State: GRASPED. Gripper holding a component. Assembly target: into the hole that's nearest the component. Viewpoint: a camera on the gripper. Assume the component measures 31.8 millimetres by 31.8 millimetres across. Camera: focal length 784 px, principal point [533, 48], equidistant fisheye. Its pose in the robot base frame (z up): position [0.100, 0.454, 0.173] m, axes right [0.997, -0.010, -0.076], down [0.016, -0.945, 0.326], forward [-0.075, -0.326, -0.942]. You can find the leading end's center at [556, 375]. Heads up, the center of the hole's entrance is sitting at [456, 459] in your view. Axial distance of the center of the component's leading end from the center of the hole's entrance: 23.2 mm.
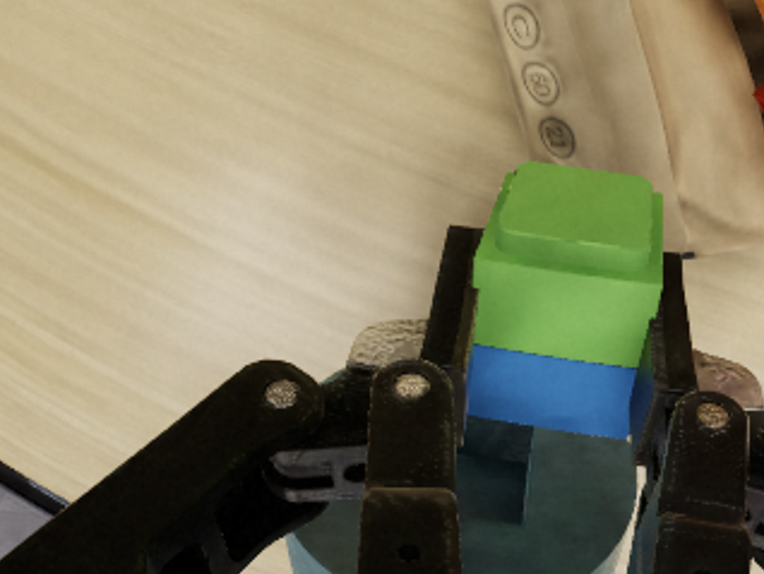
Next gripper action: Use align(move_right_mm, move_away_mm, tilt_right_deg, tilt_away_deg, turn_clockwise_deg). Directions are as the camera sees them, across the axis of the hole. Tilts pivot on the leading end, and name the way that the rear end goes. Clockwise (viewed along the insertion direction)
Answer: align(-19.3, -6.7, 1, 0, -5)
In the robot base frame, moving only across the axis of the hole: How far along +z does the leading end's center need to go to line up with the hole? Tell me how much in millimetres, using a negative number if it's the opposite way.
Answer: 7.2
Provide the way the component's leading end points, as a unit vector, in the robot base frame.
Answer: [-0.09, -1.00, 0.00]
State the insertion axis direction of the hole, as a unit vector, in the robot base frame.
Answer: [-0.10, -0.99, 0.00]
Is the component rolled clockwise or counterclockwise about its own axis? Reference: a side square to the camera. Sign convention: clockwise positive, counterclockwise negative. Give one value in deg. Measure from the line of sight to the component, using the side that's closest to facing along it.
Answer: 2
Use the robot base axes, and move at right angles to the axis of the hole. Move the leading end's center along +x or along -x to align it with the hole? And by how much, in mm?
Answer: 19.0 mm -x
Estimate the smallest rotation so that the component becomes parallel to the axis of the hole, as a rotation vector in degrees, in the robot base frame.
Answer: [0, 0, -1]
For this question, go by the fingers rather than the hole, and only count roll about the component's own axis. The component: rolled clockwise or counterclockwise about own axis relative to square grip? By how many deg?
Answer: 5° clockwise
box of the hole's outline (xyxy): [367, 398, 534, 525]
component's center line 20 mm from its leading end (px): [566, 301]
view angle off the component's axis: 47°
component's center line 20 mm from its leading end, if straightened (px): [567, 301]
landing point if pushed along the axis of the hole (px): [545, 446]
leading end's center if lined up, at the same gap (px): [460, 387]
